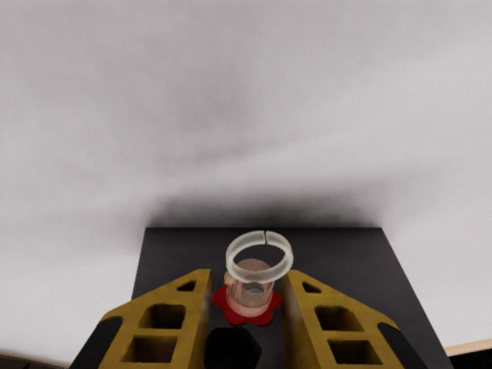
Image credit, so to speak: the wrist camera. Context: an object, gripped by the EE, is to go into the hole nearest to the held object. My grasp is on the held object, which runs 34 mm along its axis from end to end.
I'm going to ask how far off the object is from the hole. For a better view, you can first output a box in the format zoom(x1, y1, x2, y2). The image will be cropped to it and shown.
zoom(130, 169, 330, 369)
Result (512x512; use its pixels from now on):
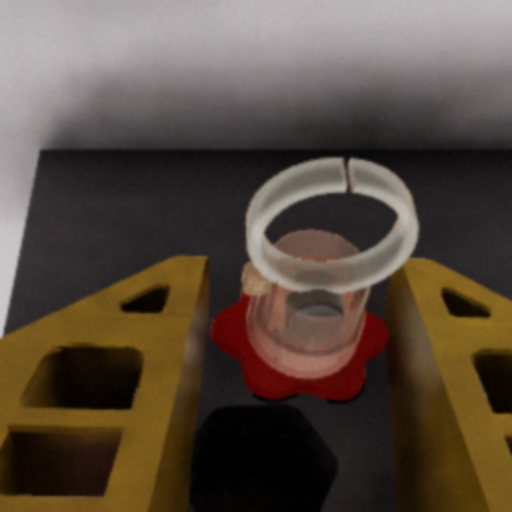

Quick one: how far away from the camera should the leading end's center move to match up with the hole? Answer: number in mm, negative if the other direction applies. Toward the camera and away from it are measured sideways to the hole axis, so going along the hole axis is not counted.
-6.7

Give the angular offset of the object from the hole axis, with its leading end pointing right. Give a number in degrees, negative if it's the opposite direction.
-4

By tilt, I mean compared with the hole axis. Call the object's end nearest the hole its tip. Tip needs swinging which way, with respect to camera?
Away from the camera.

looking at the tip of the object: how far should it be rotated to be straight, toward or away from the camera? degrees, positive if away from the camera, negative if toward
+5°
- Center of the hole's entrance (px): [257, 468]
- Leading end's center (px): [298, 341]
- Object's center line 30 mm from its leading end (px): [342, 194]
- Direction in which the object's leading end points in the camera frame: [-0.17, 0.79, 0.58]
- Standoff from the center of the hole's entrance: 27.6 mm
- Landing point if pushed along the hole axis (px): [282, 429]
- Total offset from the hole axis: 7.3 mm
